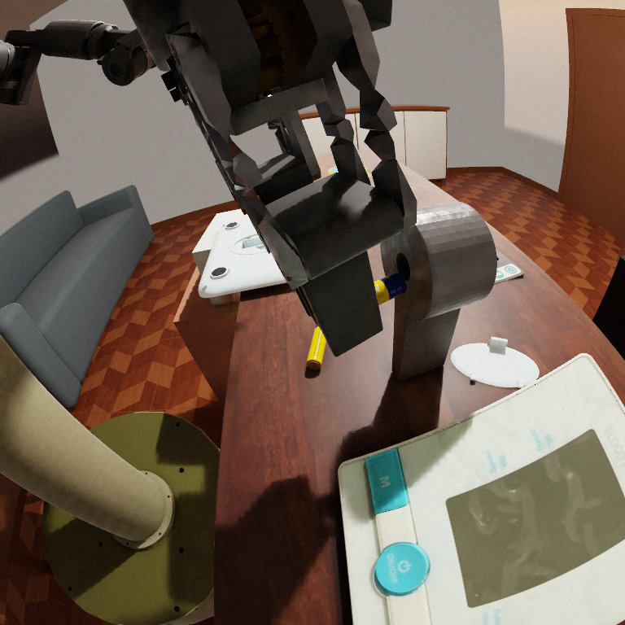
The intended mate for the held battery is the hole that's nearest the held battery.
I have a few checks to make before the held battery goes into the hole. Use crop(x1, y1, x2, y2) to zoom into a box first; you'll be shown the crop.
crop(360, 230, 460, 330)
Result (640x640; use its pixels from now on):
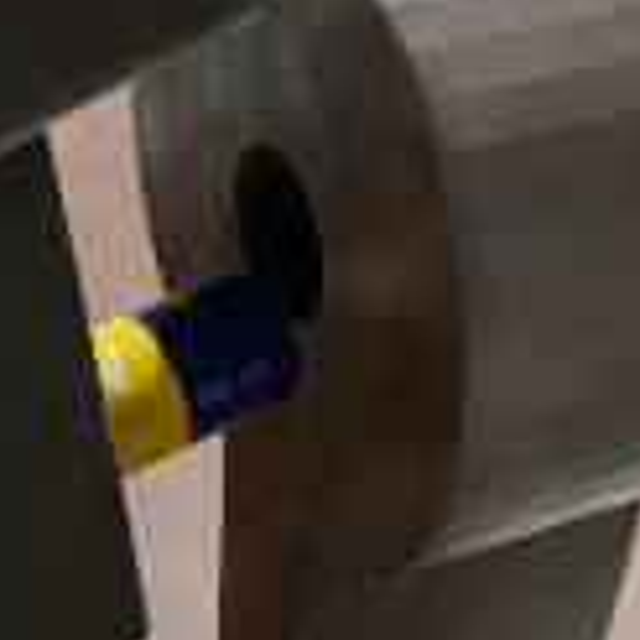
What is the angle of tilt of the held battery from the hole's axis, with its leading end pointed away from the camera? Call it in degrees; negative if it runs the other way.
2
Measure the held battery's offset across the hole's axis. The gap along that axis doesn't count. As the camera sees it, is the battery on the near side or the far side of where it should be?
the near side
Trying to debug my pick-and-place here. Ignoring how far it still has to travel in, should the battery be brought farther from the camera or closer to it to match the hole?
Farther
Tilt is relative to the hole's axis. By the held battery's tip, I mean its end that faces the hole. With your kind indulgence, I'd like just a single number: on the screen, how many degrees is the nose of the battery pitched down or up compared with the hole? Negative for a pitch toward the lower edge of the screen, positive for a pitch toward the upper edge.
+10°
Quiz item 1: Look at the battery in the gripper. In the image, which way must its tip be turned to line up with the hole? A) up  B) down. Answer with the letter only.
B
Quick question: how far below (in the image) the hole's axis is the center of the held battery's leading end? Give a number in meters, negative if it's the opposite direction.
0.0064
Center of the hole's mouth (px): (277, 233)
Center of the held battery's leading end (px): (278, 323)
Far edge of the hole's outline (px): (241, 244)
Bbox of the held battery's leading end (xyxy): [241, 262, 317, 384]
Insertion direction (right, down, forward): [0.96, -0.26, 0.11]
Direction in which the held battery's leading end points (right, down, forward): [0.90, -0.42, 0.13]
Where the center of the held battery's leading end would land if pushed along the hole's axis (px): (313, 314)
